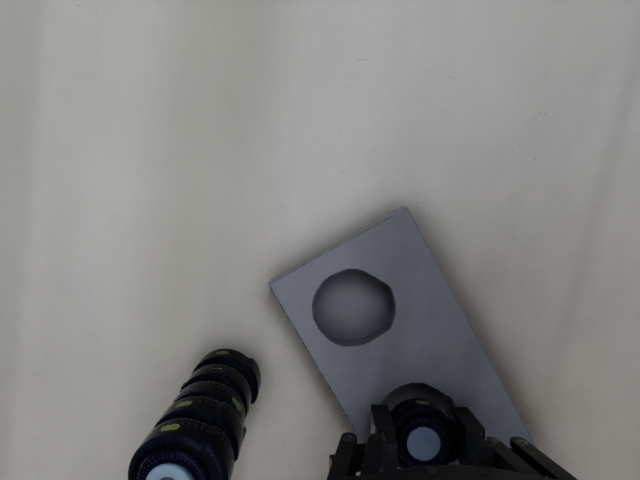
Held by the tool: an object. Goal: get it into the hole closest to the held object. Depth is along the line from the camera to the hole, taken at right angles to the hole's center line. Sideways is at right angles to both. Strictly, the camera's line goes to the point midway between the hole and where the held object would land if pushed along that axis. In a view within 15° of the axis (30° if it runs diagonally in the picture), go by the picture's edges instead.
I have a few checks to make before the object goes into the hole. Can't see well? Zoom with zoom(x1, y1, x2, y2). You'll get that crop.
zoom(350, 310, 520, 480)
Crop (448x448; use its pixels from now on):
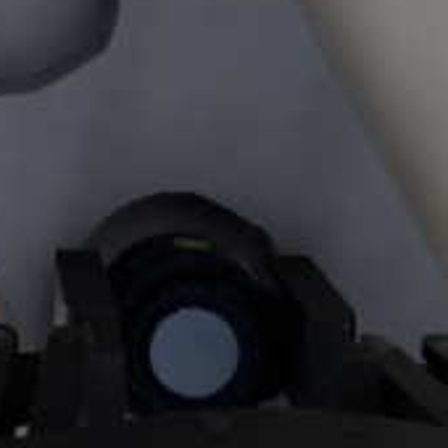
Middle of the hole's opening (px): [177, 288]
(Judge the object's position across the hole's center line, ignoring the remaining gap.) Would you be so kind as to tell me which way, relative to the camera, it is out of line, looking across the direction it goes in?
Away from the camera
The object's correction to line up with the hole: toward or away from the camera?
Toward
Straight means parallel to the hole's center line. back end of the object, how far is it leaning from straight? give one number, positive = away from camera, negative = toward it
-7.5°
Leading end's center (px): [182, 317]
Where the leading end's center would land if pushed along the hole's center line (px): [178, 306]
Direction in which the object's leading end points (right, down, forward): [0.02, 0.00, 1.00]
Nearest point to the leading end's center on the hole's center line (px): [181, 299]
